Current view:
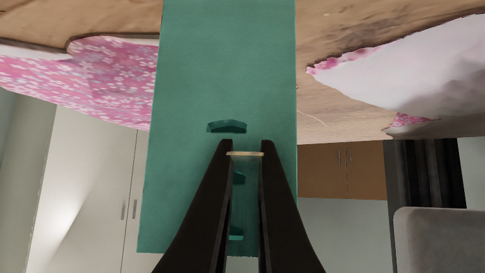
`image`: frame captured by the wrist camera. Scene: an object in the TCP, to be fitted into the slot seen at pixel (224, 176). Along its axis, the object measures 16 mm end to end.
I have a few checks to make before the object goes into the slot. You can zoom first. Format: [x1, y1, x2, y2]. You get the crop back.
[160, 100, 290, 230]
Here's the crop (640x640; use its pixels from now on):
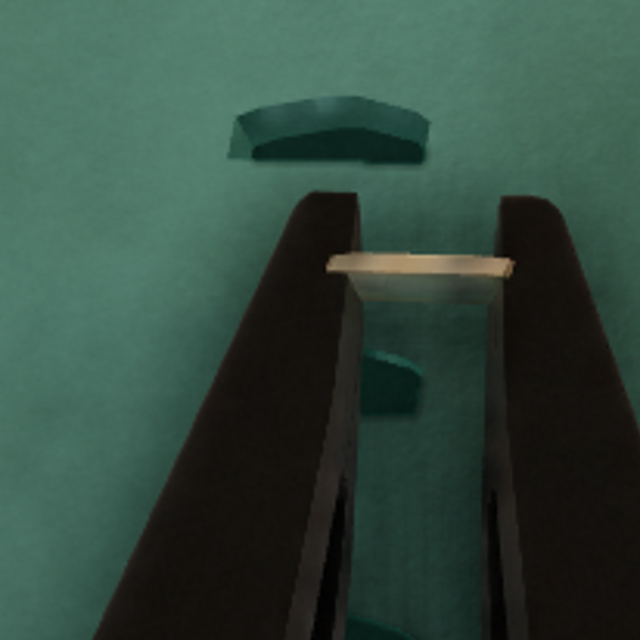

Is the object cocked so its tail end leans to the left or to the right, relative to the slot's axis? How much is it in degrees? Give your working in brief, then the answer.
Leading end at (421, 294)
10 mm back along its center line: (420, 275)
If it were straight, that would be at (418, 271)
The difference has a component of 1.3 px to the right
At about 17.81 px/mm, that's 1.3 / 17.81 = 0.1 mm
Its tail end leans asin(0.1 / 10) = 1° that way, so its leading end points to the left
So: Right, 1 degree

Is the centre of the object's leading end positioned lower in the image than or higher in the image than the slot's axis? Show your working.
Leading end at (421, 294), slot at (318, 377)
Gap along the axis ≈ 9.9 mm
Pushed straight in, it lands at (423, 311)
Its miss has a component of 65.6 px toward the top of the picture
Scale that way ≈ 14.18 px/mm
Offset = 65.6 / 14.18 = 4.6 mm
So: Higher

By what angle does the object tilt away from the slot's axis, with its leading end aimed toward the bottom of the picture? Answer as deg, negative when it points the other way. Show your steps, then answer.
Leading end at (421, 294)
10 mm back along its center line: (420, 275)
If it were straight, that would be at (418, 271)
The difference has a component of 3.8 px toward the bottom of the picture
At about 17.68 px/mm, that's 3.8 / 17.68 = 0.2 mm
Its tail end leans asin(0.2 / 10) = 1° that way, so its leading end points toward the top of the picture
So: -1
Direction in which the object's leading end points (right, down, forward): [0.02, 0.19, 0.98]
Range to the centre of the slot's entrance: 9.3 cm
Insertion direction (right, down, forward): [0.02, 0.21, 0.98]
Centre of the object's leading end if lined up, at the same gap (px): (303, 367)
